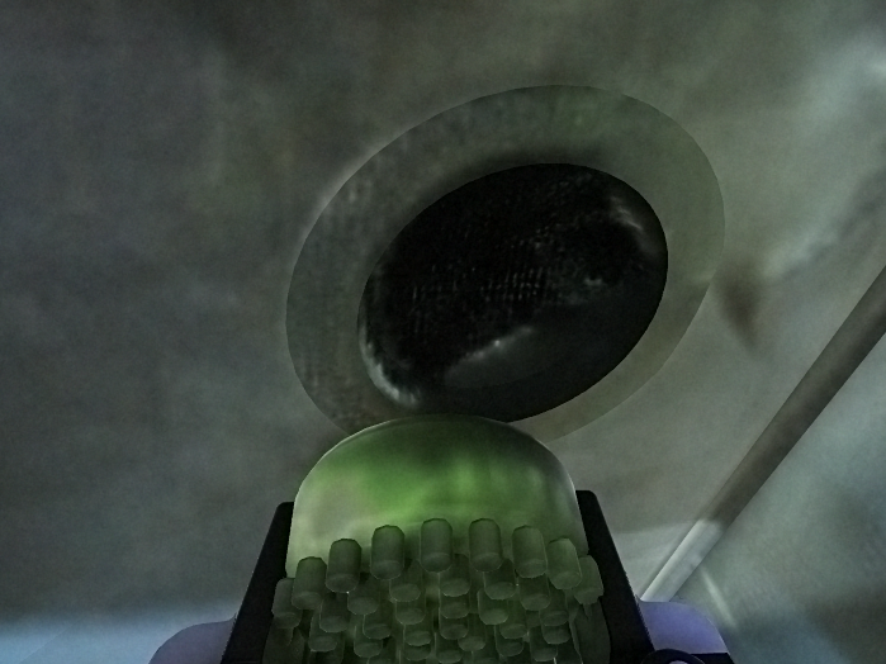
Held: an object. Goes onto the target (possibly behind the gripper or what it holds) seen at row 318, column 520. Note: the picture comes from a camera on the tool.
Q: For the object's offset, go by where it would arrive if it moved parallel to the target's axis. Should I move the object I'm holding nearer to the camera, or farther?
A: I should move it nearer.

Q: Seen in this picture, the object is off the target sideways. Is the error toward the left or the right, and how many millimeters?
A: Toward the left, 34.9 mm

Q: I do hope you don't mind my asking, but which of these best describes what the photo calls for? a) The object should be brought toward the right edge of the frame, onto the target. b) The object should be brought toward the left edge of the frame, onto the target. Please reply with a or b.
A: a

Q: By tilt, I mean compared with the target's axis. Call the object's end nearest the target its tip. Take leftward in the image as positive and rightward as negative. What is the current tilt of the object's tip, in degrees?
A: -10°

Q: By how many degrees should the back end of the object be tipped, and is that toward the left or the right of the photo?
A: 10°, toward the right.

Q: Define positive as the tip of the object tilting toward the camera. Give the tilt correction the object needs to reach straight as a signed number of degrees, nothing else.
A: 4

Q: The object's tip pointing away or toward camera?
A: away

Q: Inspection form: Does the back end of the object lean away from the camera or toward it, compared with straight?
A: The back end leans 4° toward the camera.
